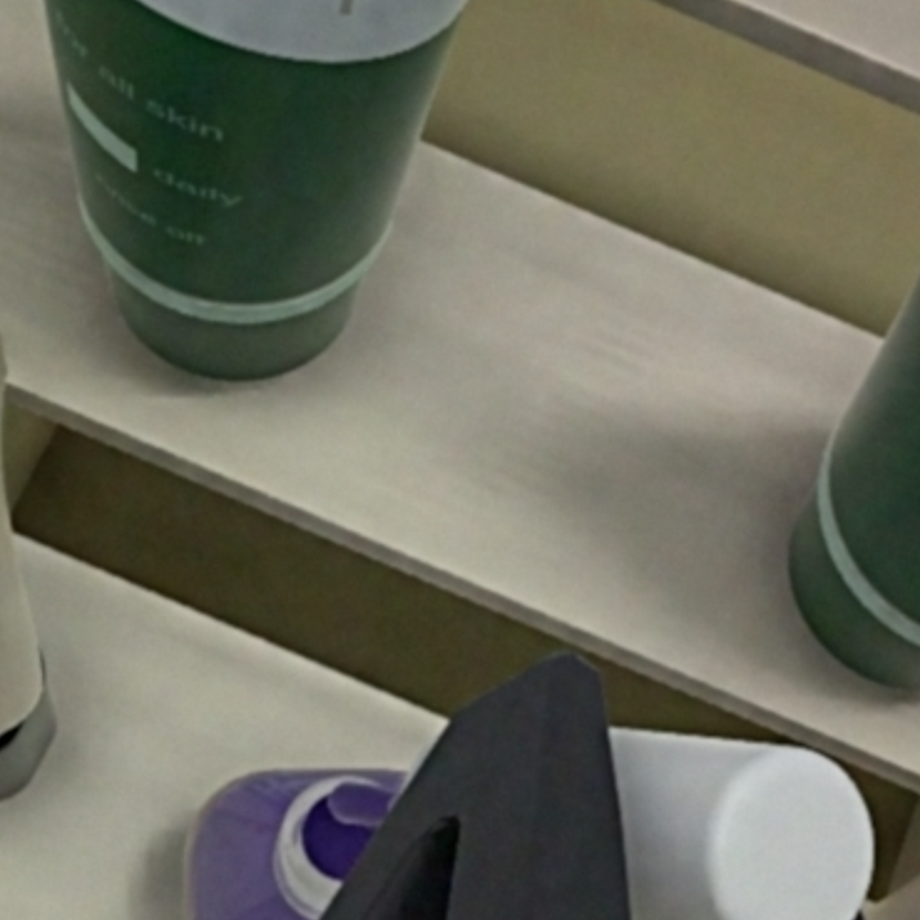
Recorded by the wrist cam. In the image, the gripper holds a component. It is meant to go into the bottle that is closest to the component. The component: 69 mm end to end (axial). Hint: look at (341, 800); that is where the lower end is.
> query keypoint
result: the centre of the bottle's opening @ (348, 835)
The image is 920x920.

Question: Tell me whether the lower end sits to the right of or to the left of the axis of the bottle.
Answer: left

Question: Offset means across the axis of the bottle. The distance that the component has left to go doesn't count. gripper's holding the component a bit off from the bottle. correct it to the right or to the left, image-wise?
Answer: to the right

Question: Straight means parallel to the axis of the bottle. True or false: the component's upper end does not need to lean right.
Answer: true

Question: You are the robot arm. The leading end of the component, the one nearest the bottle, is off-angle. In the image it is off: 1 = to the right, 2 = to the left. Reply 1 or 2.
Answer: 2

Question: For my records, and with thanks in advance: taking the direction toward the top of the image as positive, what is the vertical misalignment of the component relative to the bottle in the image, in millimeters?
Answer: +2.8 mm

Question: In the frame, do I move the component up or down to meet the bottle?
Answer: down

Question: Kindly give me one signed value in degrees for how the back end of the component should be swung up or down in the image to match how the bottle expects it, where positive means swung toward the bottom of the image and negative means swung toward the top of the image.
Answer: -14°

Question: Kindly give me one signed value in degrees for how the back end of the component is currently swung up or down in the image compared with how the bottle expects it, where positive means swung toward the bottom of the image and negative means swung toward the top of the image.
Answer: +14°

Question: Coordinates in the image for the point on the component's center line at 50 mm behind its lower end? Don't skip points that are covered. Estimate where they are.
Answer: (637, 835)

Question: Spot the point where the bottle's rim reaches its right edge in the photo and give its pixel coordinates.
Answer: (394, 836)

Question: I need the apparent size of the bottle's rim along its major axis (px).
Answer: 93 px

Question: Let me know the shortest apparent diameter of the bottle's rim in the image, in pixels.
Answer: 90 px

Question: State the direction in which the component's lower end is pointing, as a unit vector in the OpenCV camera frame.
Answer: [-0.50, 0.03, 0.87]

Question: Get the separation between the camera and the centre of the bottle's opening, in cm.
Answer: 19.1 cm

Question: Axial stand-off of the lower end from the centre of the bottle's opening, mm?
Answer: Unclear when looking along the axis: probably 0 to 14 mm. A side view would help.

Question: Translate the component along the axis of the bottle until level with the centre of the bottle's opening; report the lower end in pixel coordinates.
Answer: (339, 807)
